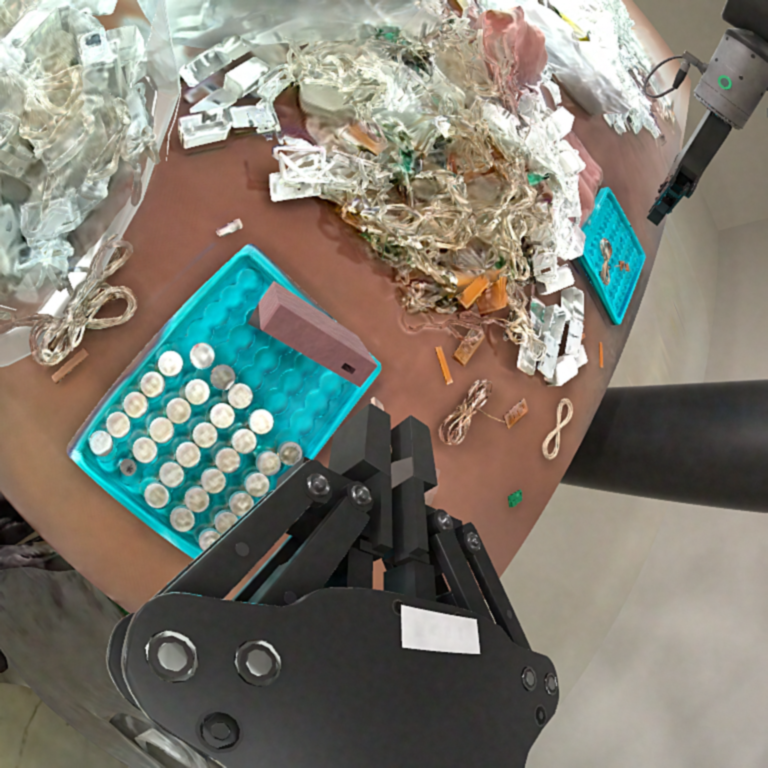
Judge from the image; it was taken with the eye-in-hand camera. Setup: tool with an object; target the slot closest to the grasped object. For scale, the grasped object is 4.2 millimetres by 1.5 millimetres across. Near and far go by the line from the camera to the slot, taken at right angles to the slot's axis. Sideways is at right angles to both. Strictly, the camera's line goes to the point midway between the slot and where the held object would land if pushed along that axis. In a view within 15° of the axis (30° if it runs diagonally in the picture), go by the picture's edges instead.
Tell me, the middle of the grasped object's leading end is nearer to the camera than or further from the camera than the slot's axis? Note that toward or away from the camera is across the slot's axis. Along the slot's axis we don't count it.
Further

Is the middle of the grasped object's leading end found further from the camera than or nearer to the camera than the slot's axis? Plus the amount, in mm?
2.7 mm further

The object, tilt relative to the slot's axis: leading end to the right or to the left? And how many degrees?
Unclear from this view: probably between 11° left and 26° right. I'd look again from closer, or from another side.

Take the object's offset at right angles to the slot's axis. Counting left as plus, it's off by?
-2.8 mm

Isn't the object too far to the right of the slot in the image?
Yes

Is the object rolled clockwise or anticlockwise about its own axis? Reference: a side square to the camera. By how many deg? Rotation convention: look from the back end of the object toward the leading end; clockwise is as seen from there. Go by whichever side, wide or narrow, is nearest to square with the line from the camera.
31° anticlockwise

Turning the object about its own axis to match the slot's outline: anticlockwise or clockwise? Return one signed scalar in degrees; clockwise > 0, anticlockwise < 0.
-10

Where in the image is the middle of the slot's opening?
(348, 368)

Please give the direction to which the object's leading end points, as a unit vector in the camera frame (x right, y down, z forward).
[-0.12, -0.53, 0.84]

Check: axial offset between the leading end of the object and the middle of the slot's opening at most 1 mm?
No

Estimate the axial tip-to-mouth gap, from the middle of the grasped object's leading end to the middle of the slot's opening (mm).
20.0

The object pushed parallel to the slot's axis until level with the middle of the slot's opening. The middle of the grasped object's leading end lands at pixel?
(359, 370)
